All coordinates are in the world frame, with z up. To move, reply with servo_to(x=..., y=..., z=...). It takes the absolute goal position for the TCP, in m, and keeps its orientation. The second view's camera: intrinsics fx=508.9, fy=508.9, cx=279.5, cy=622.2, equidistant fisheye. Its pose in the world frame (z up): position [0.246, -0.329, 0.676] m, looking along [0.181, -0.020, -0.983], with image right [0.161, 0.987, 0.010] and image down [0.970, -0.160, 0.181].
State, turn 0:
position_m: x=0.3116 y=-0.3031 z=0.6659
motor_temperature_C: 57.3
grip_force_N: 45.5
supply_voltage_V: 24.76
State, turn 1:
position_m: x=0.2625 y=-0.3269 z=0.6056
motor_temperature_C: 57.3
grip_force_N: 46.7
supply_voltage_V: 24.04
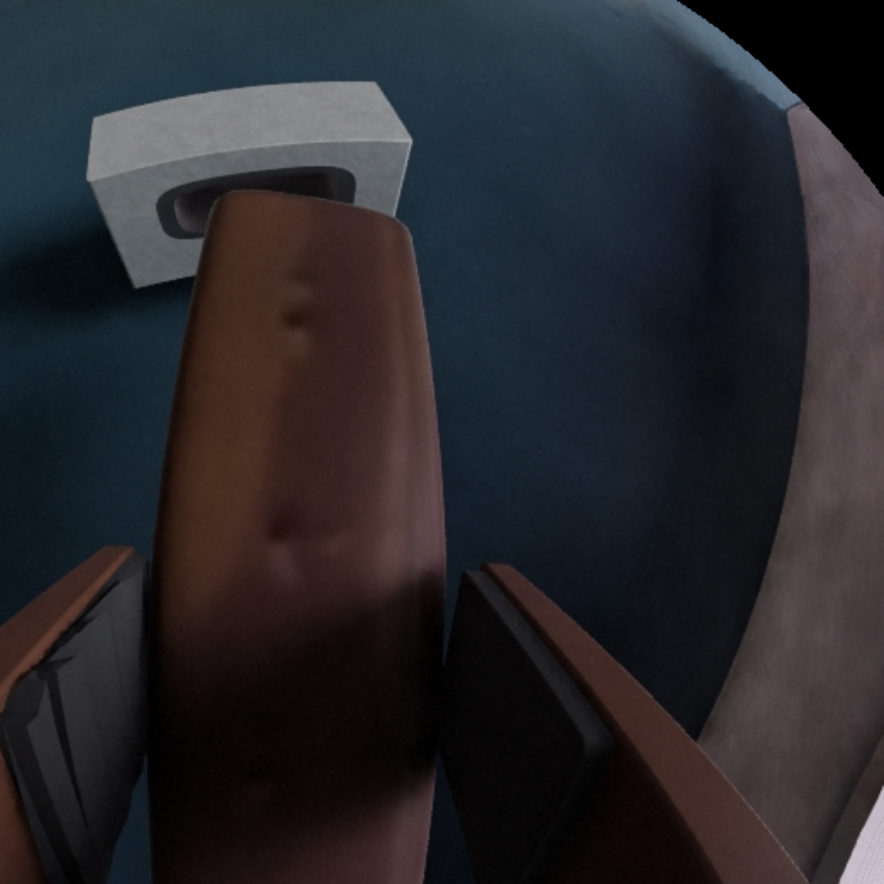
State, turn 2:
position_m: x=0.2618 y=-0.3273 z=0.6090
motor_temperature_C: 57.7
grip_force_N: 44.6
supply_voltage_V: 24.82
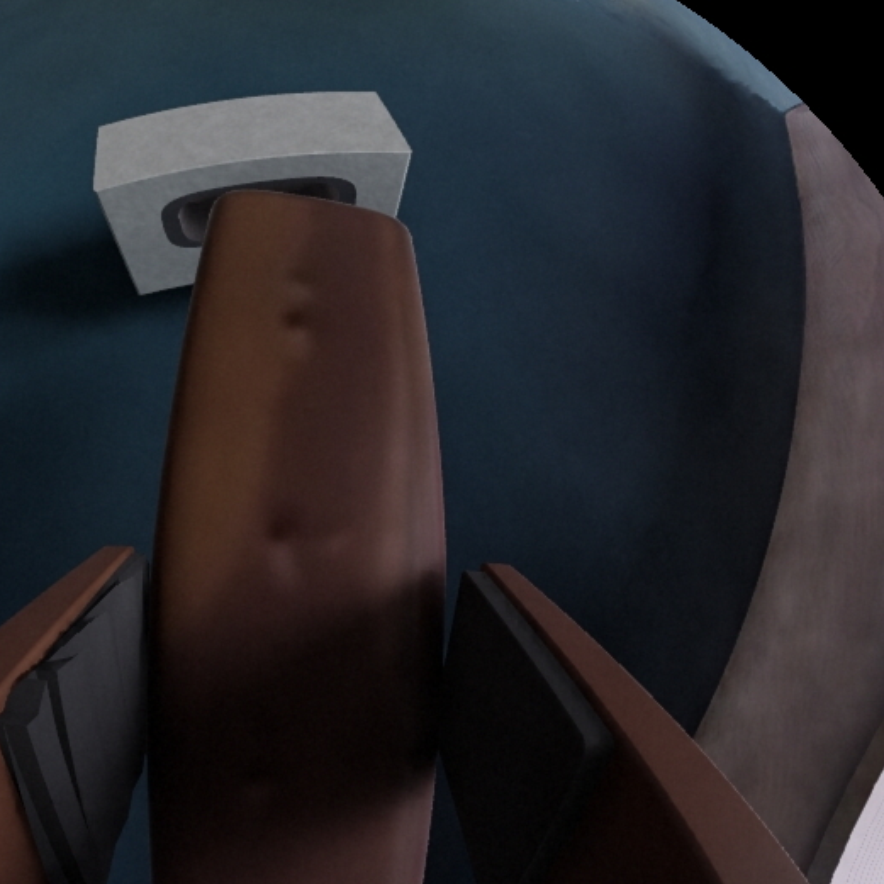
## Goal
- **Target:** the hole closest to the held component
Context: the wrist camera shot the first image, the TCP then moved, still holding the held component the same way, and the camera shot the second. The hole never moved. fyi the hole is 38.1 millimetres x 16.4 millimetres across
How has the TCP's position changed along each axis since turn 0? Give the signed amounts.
x=-0.0498 y=-0.0242 z=-0.0569
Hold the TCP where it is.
servo_to(x=0.2618, y=-0.3273, z=0.6090)
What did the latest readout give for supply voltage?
24.82 V
